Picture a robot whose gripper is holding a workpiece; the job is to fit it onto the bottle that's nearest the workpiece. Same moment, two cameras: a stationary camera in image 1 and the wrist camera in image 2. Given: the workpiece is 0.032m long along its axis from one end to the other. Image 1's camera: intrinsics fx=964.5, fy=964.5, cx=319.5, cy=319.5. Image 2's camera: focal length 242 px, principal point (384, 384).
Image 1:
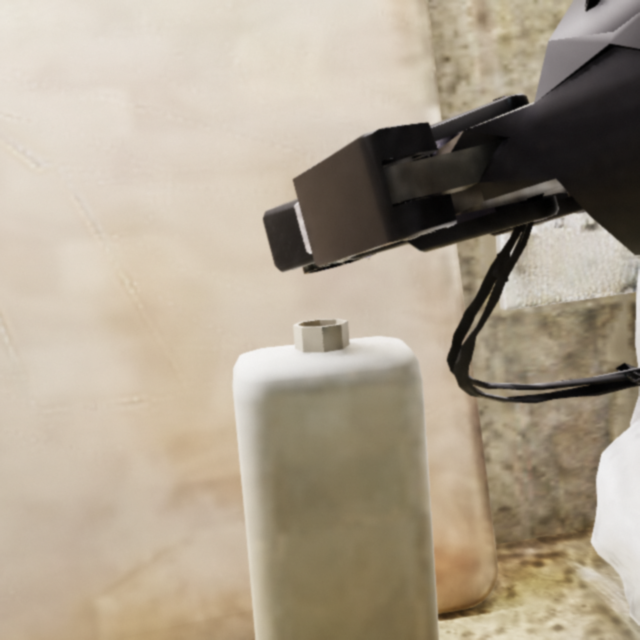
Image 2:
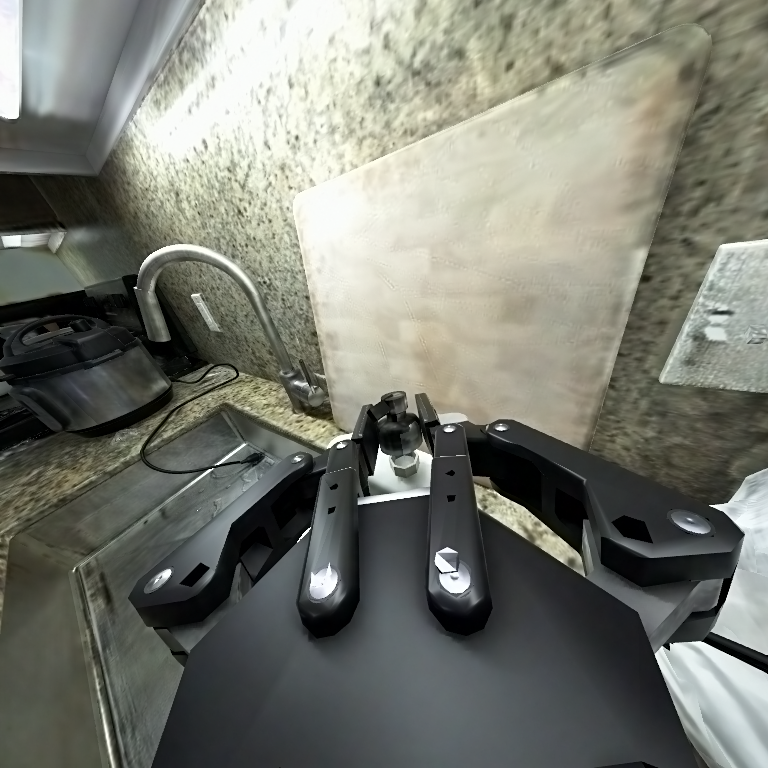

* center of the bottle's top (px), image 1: (320, 323)
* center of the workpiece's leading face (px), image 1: (336, 266)
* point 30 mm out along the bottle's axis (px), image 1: (314, 240)
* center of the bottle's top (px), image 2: (403, 456)
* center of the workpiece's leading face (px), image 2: (401, 444)
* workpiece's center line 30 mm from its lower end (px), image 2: (393, 395)
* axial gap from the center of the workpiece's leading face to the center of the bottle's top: 20 mm
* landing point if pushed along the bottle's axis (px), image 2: (406, 467)
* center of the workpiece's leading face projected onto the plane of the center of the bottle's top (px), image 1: (340, 323)
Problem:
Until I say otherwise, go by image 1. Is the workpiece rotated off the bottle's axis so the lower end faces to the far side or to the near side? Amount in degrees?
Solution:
near side, 11°
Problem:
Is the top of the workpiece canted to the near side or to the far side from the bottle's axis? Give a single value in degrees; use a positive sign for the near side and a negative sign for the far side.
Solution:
-11
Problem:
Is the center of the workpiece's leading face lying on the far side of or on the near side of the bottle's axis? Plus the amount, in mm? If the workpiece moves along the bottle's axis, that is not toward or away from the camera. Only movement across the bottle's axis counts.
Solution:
near side, 5 mm
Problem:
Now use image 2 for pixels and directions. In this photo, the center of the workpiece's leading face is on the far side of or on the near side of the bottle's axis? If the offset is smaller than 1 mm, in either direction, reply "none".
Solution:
near side
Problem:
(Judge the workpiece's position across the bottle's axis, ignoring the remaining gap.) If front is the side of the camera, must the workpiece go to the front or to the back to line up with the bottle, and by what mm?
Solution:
To the back, 9 mm.
